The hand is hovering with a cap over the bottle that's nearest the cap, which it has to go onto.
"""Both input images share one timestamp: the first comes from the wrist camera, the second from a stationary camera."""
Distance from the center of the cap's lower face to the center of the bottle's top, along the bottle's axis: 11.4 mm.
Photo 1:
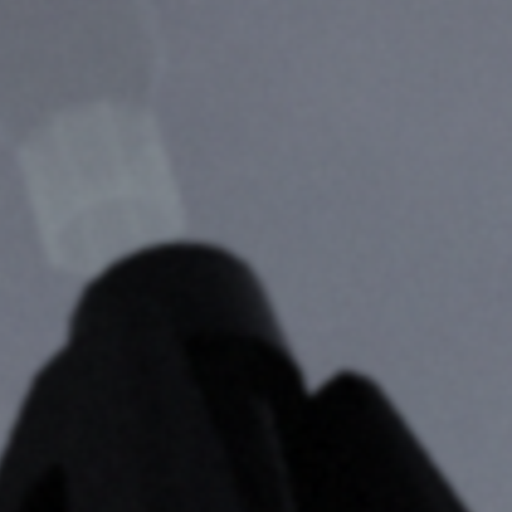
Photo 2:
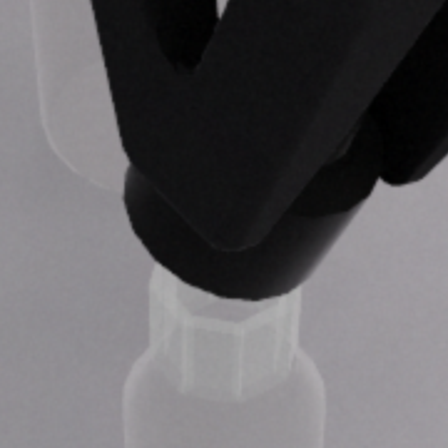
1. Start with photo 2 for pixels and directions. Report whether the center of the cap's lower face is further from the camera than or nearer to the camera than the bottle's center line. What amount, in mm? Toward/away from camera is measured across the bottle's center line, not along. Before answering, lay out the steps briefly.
Photo 2: leading end at (226, 213), bottle at (227, 275)
Photo 1: leading end at (169, 326), bottle at (114, 233)
Let g be the gap along the axis, d the offset away from photo 2's camera, and s the offset to the right in photo 2
s ≈ -0.2 mm
In photo 2 it looks 5.5 mm out along the axis: 0.64 g + 0.77 d = 5.5
In photo 1 it looks 2.3 mm across the axis (right is positive): -0.98 d - 0.18 s = 2.3
Solving: g = 11.4 mm, d = -2.3 mm
Final answer: Nearer, 2.3 mm
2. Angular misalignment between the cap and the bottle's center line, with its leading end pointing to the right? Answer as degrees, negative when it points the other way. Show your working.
Leading end at (226, 213)
10 mm back along its center line: (269, 147)
If it were straight, that would be at (226, 134)
The difference has a component of 43.1 px to the right
At about 12.19 px/mm, that's 43.1 / 12.19 = 3.5 mm
Its tail end leans asin(3.5 / 10) = 20° that way, so its leading end points to the left
Final answer: -20
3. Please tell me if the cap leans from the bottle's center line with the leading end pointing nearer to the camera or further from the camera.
Further
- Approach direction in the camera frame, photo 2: [-0.19, 0.62, 0.76]
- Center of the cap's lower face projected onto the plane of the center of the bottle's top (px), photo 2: (225, 294)
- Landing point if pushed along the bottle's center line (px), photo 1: (137, 225)
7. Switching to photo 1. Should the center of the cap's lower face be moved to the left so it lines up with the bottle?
Yes
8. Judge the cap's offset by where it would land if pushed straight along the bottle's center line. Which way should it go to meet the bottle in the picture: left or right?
Left
